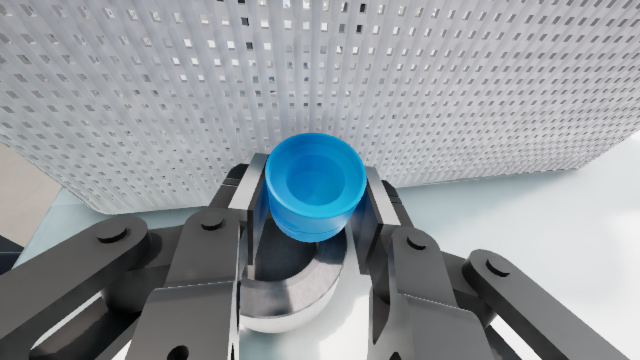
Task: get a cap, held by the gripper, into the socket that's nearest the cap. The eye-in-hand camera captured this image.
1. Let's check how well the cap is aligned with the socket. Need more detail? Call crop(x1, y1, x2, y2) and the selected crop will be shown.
crop(180, 80, 460, 360)
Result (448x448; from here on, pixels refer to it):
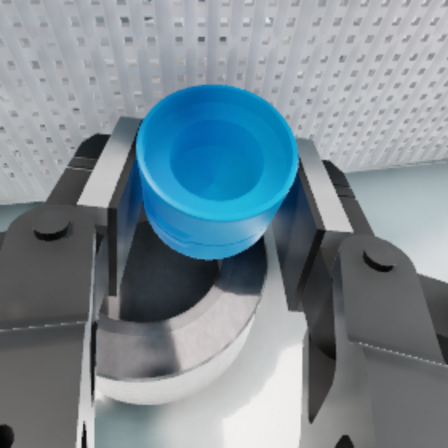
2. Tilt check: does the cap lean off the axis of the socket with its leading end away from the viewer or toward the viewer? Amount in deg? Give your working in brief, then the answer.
If it were straight, the cap would be seen about 34° from end-on
It's seen about 27° from end-on
Its upper end leans 34 - 27 = 7° toward the viewer, so its leading end points away from the viewer
Answer: 7° away
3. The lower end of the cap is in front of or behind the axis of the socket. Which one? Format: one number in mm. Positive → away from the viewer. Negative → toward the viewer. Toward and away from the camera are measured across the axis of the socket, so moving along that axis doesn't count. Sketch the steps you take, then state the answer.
Leading end at (209, 198), socket at (151, 249)
Gap along the axis ≈ 3.2 mm
Pushed straight in, it lands at (209, 205)
Its miss has a component of 41.3 px away from the viewer
Scale that way ≈ 3.47 px/mm
Offset = 41.3 / 3.47 = 11.9 mm
Answer: +11.9
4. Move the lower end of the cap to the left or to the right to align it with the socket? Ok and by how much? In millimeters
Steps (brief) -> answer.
Leading end at (209, 198), socket at (151, 249)
Gap along the axis ≈ 3.2 mm
Pushed straight in, it lands at (209, 205)
Its miss has a component of 58.7 px to the right
Scale that way ≈ 3.99 px/mm
Offset = 58.7 / 3.99 = 14.7 mm
Answer: 14.7 mm left
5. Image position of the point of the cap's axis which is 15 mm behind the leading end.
(215, 168)
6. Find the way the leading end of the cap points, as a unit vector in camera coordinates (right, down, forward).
[-0.12, 0.54, 0.84]
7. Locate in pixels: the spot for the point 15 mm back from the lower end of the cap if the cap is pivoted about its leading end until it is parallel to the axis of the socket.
(212, 161)
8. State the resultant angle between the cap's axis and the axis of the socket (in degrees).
8
